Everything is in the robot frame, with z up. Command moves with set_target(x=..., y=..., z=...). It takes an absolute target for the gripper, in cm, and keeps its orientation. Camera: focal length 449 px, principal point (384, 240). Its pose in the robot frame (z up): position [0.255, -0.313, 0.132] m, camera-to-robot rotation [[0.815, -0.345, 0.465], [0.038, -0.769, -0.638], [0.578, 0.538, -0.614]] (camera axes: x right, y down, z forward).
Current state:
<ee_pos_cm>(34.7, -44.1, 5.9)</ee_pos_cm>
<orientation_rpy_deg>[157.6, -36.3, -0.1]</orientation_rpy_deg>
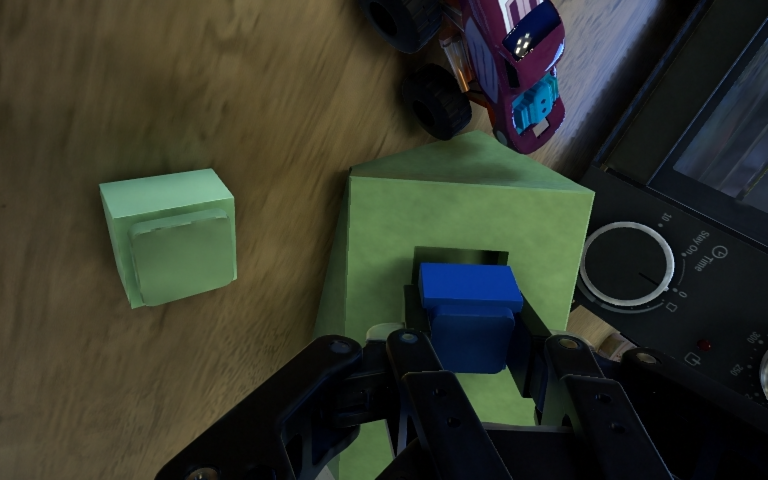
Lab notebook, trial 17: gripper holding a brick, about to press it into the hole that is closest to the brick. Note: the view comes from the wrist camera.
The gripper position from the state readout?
(34.7, -44.1, 5.9)
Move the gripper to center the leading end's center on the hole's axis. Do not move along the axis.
set_target(x=34.7, y=-44.1, z=5.9)
